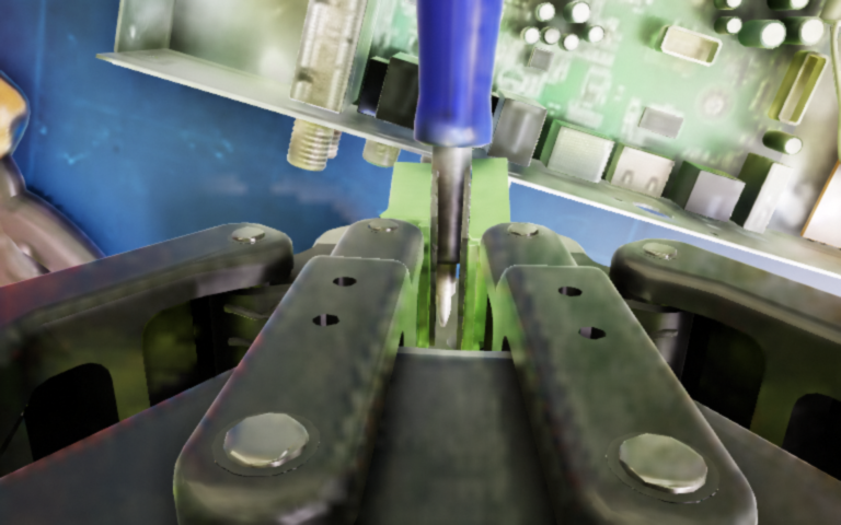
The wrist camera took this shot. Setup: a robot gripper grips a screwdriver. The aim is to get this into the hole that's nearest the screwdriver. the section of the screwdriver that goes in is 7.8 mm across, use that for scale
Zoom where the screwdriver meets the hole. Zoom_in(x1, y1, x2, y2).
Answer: zoom_in(340, 170, 570, 400)
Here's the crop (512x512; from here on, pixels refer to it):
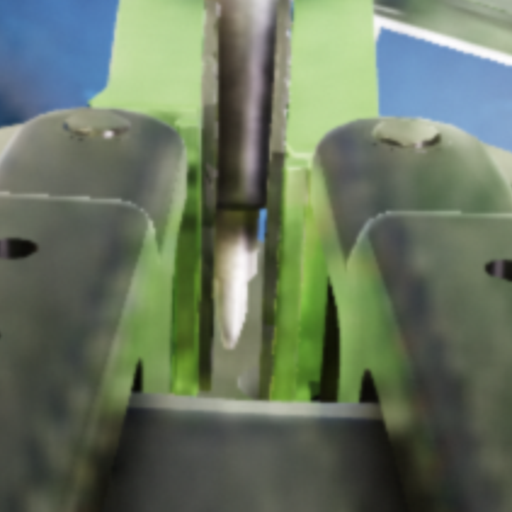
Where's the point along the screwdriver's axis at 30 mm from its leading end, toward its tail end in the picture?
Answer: (245, 31)
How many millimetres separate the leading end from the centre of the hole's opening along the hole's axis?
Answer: 1 mm
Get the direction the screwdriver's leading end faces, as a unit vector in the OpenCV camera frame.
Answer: [-0.04, 0.97, 0.22]
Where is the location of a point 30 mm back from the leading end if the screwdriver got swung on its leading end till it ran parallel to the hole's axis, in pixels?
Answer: (245, 38)
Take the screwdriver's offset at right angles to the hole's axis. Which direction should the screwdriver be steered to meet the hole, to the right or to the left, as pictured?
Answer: It should be steered to the right.
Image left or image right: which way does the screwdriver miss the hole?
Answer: Image left
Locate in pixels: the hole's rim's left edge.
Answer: (237, 381)
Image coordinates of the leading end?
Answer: (229, 347)
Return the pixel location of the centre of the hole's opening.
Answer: (288, 384)
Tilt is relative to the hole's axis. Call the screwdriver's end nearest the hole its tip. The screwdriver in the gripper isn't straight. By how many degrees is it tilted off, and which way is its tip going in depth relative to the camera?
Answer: 7°, tip toward the camera
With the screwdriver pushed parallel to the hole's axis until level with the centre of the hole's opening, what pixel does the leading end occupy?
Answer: (228, 357)
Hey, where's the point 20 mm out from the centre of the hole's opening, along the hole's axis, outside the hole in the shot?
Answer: (302, 179)
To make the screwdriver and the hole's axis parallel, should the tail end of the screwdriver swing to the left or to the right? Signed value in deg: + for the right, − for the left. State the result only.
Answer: 0
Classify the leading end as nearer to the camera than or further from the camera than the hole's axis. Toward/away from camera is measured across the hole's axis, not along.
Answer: Further
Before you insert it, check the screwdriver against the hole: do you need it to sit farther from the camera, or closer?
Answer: Closer
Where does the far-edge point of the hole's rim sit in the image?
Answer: (289, 362)
